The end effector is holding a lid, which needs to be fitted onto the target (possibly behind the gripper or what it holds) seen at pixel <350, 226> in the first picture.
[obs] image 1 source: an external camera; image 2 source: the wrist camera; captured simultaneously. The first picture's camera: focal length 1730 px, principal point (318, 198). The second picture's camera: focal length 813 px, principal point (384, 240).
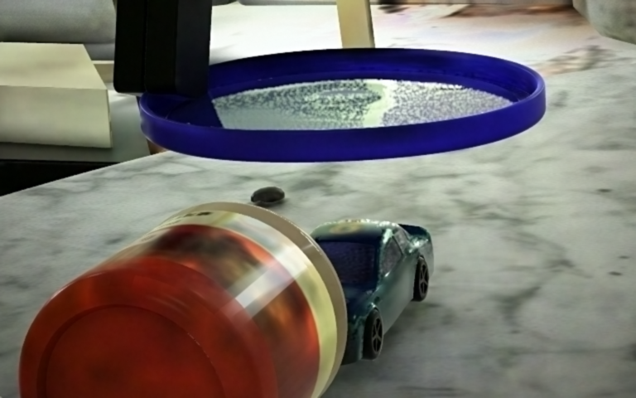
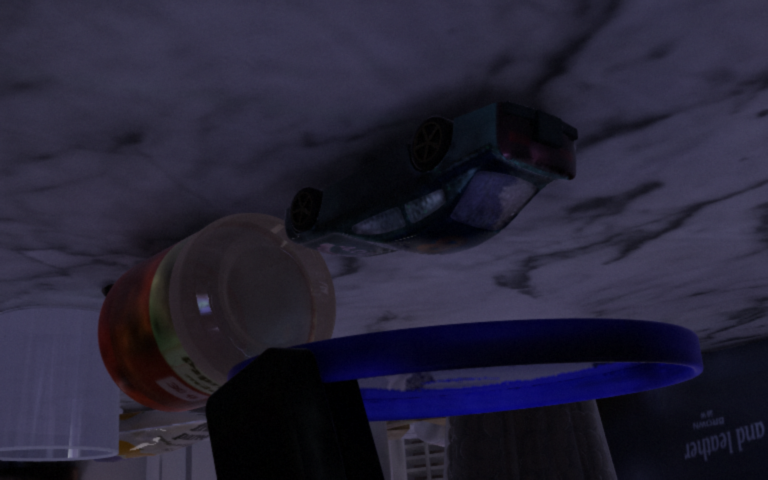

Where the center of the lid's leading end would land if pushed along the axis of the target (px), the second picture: (446, 242)
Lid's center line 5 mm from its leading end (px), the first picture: (342, 95)
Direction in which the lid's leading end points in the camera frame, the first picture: [0.05, 0.96, 0.27]
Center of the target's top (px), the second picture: (443, 245)
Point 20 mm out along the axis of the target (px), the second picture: (452, 342)
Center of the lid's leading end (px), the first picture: (343, 117)
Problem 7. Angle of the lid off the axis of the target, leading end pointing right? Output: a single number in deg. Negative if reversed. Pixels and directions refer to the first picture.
-1
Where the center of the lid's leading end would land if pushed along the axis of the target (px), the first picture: (349, 224)
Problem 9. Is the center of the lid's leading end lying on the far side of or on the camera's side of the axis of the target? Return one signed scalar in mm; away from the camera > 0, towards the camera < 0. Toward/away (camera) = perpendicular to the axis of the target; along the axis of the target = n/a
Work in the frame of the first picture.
2
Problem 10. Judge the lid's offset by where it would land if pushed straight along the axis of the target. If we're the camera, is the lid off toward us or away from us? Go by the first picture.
away from us
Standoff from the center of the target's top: 24 mm
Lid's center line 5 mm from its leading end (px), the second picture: (460, 386)
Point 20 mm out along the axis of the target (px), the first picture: (344, 136)
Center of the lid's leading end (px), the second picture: (457, 360)
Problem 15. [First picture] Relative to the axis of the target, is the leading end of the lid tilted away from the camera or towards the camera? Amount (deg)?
1° away
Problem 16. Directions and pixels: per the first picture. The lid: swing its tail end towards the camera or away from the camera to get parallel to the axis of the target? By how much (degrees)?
1° away
